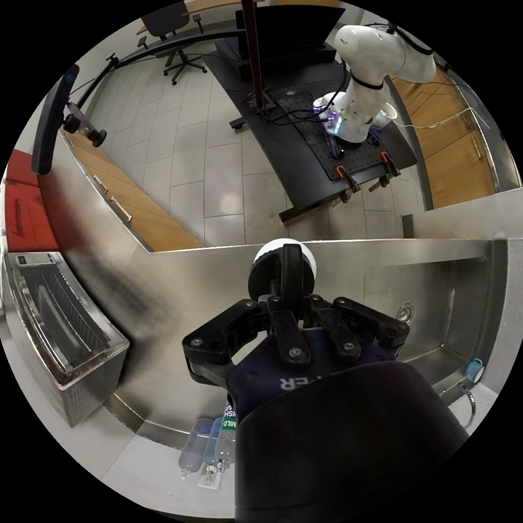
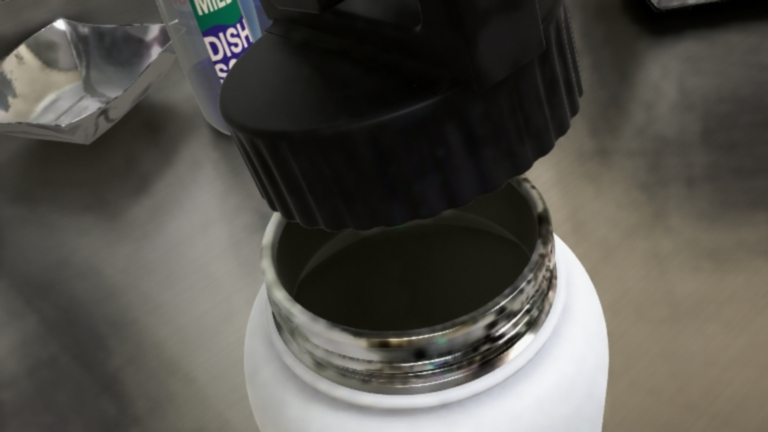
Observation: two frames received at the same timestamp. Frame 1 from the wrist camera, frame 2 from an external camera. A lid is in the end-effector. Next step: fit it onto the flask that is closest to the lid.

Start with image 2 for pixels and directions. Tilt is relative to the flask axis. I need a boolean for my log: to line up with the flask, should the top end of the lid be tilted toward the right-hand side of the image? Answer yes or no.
yes

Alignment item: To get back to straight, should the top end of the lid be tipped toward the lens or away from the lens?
The top end should be tipped 4° toward the lens.

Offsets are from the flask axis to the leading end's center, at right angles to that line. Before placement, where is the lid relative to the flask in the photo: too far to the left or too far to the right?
It's too far to the right.

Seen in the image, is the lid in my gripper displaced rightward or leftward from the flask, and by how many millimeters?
Rightward, 6 mm

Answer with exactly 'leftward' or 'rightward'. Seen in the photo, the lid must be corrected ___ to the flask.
leftward

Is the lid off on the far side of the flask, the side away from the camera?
Yes

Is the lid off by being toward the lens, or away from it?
Away from the lens, 10 mm.
